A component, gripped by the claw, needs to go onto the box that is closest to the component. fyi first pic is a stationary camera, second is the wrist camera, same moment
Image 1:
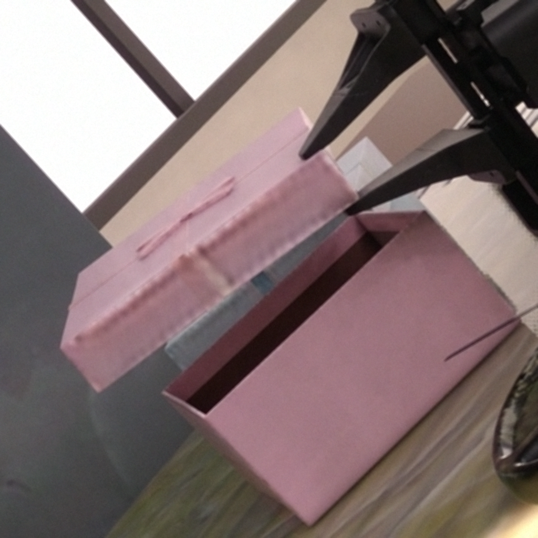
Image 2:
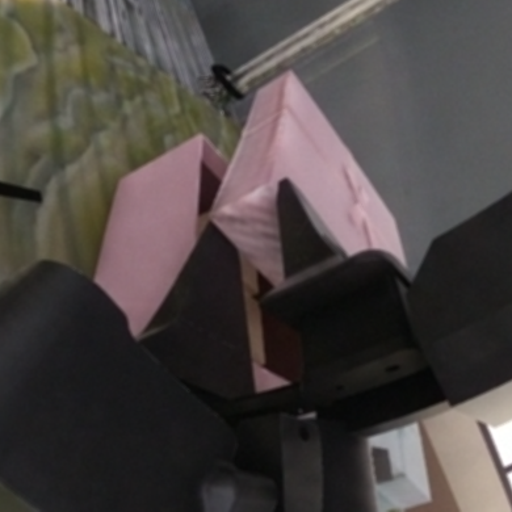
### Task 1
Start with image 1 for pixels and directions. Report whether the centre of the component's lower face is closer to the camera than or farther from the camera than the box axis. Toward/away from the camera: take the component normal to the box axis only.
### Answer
Closer
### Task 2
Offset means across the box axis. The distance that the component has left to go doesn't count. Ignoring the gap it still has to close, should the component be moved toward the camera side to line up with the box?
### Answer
No
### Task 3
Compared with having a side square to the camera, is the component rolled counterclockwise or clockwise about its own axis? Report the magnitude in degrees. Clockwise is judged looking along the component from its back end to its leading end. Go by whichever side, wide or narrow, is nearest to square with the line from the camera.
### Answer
Clockwise, 7°
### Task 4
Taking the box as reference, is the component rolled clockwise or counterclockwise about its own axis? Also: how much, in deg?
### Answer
Clockwise, 14°
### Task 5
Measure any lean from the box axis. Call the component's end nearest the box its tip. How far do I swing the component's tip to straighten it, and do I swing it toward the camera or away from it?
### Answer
4°, toward the camera
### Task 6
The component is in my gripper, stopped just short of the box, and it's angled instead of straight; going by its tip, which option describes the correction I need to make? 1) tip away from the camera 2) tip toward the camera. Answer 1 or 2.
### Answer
2
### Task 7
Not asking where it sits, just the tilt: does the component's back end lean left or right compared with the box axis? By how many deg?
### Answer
Right, 4°
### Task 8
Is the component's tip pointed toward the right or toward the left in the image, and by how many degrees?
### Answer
Toward the left, 4°
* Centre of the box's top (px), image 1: x=284, y=306
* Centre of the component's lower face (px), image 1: x=224, y=261
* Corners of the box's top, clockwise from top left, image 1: x=160, y=393, x=354, y=210, x=425, y=208, x=201, y=420
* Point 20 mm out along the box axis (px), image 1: x=258, y=278
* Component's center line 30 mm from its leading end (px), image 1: x=187, y=215
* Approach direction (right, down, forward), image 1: [0.66, 0.73, 0.15]
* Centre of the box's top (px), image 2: x=269, y=274
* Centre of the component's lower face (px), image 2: x=316, y=231
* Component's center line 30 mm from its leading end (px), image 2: x=360, y=208
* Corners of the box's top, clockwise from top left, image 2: x=201, y=130, x=306, y=247, x=339, y=409, x=188, y=327
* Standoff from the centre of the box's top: 39.4 mm
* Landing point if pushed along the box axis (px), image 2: x=260, y=257
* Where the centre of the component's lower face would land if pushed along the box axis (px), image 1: x=275, y=318
